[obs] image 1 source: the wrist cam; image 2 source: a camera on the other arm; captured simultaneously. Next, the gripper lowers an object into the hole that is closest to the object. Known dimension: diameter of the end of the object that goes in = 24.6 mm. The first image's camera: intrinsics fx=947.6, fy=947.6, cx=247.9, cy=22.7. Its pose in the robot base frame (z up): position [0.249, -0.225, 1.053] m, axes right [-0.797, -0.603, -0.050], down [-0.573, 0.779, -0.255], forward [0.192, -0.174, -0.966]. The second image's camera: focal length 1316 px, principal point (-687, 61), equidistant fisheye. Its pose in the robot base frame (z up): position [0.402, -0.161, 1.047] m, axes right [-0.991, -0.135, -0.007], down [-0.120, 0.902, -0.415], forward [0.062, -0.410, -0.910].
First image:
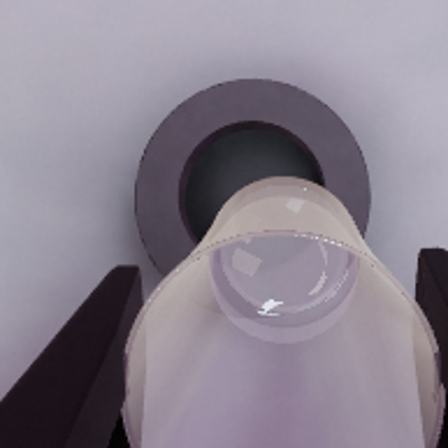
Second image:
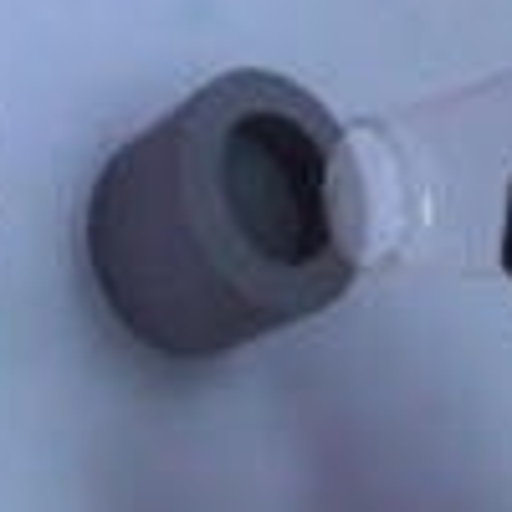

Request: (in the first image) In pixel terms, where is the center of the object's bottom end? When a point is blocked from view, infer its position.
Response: (284, 248)

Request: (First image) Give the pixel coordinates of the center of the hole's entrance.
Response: (251, 194)

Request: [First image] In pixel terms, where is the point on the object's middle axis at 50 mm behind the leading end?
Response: (279, 374)

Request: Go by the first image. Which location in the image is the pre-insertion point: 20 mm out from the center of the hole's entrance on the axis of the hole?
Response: (245, 183)

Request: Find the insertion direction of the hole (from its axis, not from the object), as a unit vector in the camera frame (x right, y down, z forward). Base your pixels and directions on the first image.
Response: [0.05, 0.25, 0.97]

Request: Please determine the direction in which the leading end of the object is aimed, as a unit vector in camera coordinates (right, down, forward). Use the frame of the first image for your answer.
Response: [0.05, -0.03, 1.00]

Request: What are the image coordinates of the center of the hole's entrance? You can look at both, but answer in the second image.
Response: (280, 186)

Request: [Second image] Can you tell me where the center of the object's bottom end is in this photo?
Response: (364, 196)

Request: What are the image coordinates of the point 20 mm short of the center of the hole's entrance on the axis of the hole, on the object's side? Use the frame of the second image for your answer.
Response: (358, 138)

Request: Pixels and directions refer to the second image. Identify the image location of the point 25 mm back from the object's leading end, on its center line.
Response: (491, 178)

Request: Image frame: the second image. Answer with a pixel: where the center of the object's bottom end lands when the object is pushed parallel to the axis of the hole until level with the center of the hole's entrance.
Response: (328, 216)

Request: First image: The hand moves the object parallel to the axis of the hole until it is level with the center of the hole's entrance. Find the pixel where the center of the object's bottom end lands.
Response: (284, 250)

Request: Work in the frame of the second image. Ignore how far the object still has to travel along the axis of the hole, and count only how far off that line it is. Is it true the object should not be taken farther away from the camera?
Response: Yes

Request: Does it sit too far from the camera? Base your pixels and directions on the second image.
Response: Yes.

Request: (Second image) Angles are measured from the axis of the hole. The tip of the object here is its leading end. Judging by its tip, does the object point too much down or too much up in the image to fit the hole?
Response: up

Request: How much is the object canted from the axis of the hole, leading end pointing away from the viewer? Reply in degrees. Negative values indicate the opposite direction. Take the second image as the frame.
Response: -4

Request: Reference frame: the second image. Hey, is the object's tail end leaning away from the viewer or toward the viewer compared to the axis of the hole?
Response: away

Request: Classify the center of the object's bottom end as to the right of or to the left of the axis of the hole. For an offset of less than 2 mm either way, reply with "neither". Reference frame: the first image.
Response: right

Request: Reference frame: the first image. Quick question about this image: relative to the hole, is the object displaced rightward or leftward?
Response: It's displaced rightward.
